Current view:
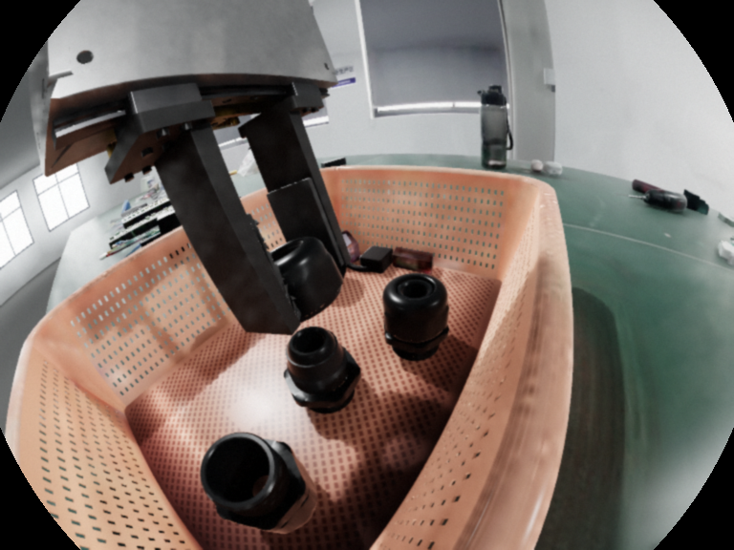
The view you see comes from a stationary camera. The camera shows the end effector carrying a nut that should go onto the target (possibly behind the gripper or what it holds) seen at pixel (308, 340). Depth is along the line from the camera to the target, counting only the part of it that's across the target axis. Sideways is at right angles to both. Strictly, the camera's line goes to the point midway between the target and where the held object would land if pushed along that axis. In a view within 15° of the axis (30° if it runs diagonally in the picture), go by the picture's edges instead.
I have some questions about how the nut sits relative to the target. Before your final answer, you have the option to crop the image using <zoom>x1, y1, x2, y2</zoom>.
<zoom>220, 240, 390, 410</zoom>
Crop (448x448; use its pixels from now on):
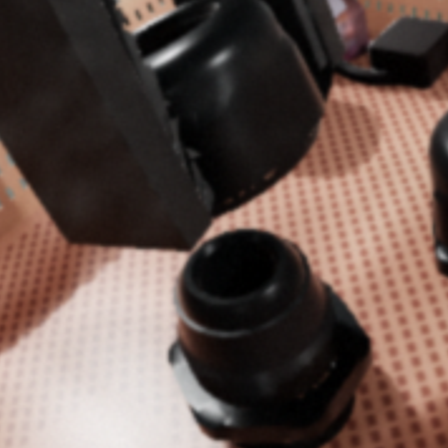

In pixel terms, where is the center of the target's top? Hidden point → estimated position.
[234, 264]

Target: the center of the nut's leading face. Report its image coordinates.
[226, 161]

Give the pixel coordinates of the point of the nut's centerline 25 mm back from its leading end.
[159, 42]

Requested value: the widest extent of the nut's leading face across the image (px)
211 px

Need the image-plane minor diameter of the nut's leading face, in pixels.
85 px

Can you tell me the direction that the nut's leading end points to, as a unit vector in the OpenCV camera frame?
[0.37, 0.83, 0.41]

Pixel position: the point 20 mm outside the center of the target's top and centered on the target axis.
[206, 182]

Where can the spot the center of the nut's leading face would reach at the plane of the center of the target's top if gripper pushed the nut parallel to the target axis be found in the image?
[249, 236]

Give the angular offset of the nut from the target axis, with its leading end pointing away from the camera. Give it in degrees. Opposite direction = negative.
-11

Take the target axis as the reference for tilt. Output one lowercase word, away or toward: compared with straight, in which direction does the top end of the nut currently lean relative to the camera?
away

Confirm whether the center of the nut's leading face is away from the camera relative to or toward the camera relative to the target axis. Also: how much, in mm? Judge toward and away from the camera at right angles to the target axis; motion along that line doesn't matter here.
Away, 6.5 mm

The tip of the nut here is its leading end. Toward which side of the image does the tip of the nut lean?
Right

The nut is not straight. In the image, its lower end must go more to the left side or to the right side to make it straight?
left

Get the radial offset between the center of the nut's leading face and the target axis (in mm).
7.9 mm

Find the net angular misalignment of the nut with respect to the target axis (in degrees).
16 degrees
